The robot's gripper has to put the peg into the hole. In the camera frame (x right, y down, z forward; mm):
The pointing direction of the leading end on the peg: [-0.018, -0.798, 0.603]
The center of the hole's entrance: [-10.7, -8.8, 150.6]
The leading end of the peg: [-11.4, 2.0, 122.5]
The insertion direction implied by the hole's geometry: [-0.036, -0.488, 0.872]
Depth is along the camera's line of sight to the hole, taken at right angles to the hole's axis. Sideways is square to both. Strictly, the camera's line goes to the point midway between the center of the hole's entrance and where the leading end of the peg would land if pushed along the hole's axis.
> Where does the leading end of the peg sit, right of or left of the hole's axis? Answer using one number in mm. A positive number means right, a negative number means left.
-2.2
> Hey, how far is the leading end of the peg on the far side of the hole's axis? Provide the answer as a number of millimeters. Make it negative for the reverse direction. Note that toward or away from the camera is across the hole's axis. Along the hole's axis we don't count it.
-4.1
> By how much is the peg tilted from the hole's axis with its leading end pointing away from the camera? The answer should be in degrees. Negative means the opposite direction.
-24
